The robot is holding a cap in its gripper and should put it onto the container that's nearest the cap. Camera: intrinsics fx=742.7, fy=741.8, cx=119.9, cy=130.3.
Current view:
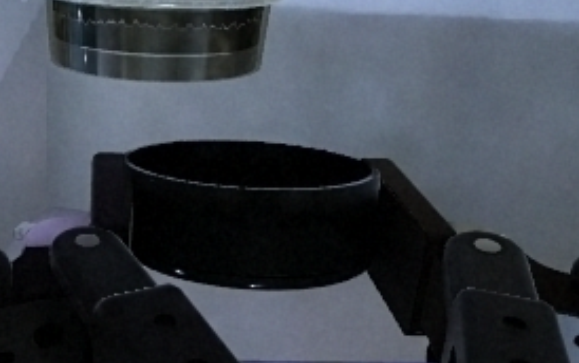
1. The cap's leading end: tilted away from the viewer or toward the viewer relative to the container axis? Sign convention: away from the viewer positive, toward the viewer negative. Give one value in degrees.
7
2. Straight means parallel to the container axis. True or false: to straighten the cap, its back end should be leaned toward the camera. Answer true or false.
false
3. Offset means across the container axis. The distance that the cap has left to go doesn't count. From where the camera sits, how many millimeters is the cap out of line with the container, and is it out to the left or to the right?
22 mm, to the right
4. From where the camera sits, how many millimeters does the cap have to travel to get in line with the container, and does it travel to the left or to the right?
22 mm, to the left
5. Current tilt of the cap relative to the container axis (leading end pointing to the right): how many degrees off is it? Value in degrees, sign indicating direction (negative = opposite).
-1
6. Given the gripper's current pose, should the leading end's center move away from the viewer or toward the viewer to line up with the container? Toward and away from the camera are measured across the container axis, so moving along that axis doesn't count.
Away
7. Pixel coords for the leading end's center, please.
(246, 160)
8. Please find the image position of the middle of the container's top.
(154, 60)
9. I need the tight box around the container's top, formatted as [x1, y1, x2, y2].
[49, 43, 262, 83]
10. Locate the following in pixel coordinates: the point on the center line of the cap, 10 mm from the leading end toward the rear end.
(244, 205)
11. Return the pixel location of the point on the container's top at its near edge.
(146, 82)
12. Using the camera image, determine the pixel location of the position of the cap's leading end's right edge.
(377, 166)
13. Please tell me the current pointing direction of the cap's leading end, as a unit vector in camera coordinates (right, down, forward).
[0.02, -0.99, -0.16]
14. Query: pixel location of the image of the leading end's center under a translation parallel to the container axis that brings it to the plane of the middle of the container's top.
(253, 79)
